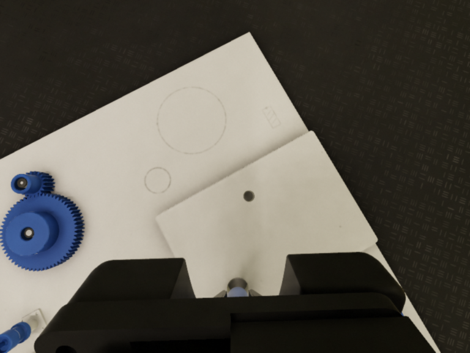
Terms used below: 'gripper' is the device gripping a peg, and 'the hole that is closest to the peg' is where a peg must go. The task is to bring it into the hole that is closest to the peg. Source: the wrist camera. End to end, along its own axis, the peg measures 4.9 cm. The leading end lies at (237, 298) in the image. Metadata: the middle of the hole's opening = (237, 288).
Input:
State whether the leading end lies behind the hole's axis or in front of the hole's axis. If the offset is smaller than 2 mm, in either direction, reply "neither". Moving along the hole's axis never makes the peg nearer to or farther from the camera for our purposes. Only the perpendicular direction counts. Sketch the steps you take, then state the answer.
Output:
Leading end at (237, 298), hole at (237, 288)
Gap along the axis ≈ 9.0 mm
Pushed straight in, it lands at (237, 293)
Its miss has a component of 4.7 px away from the viewer
Scale that way ≈ 1.33 px/mm
Offset = 4.7 / 1.33 = 3.5 mm
=> Behind
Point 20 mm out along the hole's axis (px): (238, 300)
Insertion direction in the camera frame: [-0.01, 0.09, 1.00]
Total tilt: 14 degrees
